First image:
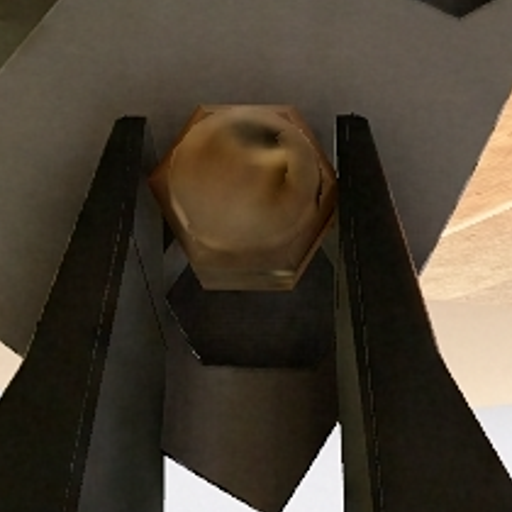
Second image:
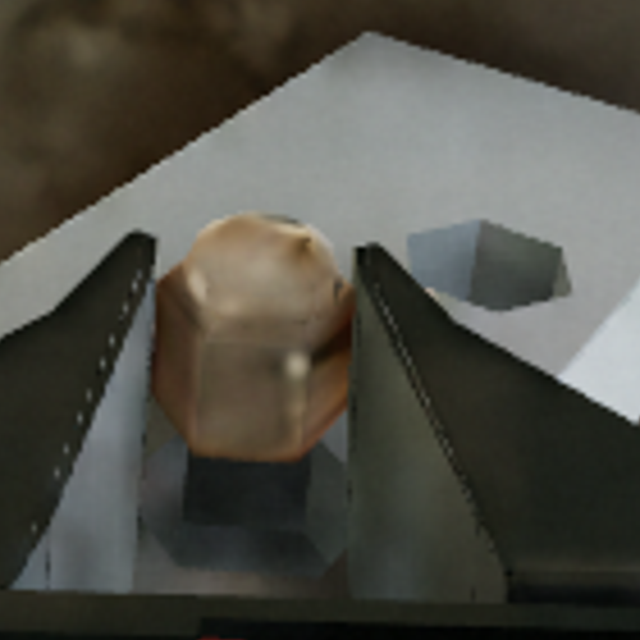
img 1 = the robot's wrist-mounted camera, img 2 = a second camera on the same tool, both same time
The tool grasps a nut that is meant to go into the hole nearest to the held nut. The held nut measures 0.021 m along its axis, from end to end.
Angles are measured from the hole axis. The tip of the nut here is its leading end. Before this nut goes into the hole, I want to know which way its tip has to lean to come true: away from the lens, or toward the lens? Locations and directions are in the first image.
Toward the lens

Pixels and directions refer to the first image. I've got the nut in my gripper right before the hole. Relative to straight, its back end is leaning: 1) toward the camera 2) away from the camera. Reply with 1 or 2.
1

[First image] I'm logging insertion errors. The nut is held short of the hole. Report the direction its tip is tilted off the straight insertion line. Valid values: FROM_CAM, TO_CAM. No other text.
FROM_CAM

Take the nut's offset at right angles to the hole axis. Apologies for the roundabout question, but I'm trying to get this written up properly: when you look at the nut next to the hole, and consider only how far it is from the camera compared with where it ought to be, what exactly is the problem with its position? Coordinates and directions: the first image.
It's too far from the camera

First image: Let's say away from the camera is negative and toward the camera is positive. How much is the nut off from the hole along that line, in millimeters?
-5.3 mm
